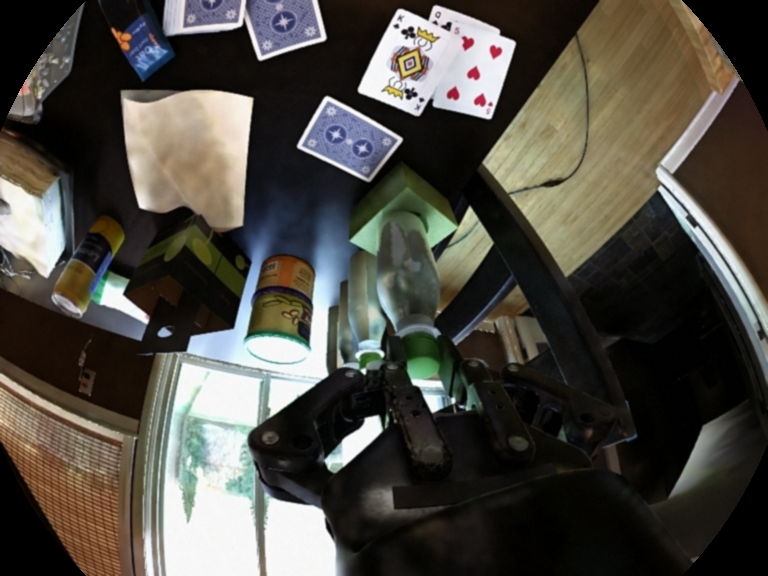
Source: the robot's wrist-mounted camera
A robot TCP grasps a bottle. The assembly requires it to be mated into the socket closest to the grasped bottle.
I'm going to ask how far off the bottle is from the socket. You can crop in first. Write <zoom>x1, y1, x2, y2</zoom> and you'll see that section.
<zoom>220, 150, 510, 440</zoom>
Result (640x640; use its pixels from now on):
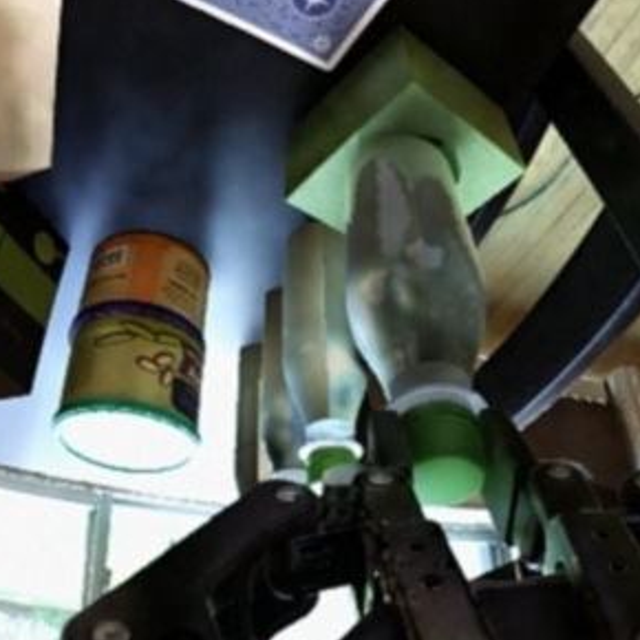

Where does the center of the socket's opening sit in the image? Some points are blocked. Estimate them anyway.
(408, 176)

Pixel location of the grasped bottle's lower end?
(399, 184)

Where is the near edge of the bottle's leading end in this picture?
(390, 135)

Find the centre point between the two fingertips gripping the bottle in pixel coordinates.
(435, 441)

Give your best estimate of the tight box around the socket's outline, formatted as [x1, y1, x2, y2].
[355, 133, 460, 213]

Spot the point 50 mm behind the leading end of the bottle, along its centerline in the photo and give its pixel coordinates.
(408, 243)

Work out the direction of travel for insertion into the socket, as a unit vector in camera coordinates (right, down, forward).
[-0.07, -0.79, 0.61]

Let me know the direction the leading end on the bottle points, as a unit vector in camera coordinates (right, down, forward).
[-0.02, -0.62, 0.78]

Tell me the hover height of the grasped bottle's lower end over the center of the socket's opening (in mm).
7.5 mm

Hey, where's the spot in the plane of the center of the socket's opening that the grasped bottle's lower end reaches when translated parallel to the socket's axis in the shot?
(397, 173)

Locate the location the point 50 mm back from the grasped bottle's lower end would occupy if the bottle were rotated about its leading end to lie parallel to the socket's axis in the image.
(412, 266)

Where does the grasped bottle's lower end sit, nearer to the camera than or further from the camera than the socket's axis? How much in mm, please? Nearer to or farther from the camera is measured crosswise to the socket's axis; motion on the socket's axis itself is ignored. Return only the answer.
Nearer, 2.7 mm

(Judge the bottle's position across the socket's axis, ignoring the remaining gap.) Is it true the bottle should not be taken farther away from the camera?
No

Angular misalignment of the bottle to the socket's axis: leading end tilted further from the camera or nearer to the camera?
Further

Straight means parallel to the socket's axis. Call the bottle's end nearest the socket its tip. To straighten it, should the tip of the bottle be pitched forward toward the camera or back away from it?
The tip should be pitched forward toward the camera.

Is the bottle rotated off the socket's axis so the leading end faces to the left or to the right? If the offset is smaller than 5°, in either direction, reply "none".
none
